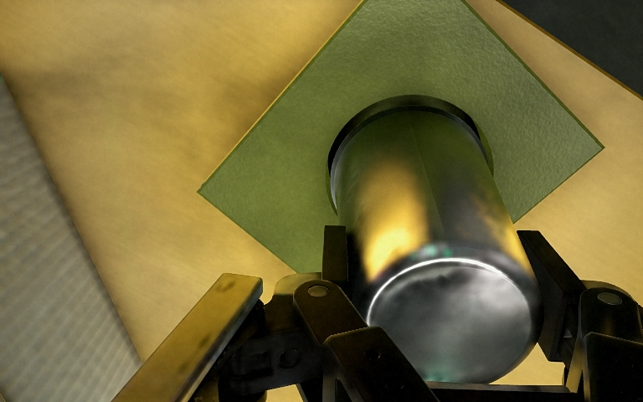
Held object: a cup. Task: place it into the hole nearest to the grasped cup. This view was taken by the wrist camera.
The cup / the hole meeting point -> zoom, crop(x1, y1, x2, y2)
crop(220, 50, 570, 400)
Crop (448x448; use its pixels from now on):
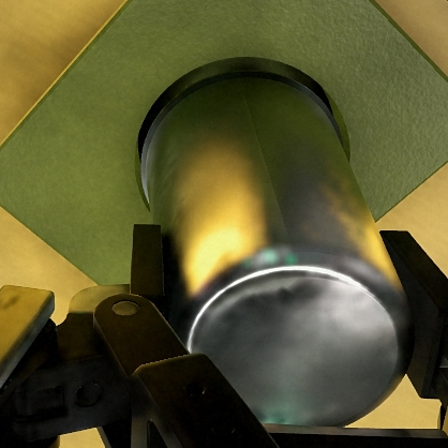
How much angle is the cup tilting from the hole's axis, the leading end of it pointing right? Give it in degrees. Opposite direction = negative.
0
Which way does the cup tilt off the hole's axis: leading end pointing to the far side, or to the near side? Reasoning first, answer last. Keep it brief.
If it were straight, the cup would be seen about 21° from end-on
It's seen about 26° from end-on
Its tail end leans 26 - 21 = 5° to the far side, so its leading end points to the near side
=> Near side
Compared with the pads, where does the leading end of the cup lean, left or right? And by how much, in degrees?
0°
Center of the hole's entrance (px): (240, 163)
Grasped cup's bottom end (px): (241, 167)
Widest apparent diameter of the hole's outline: 216 px
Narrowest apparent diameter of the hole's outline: 199 px
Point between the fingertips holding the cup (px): (264, 256)
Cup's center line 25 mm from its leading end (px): (250, 203)
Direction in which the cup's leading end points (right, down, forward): [0.03, -0.46, 0.89]
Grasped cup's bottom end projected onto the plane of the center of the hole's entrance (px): (240, 163)
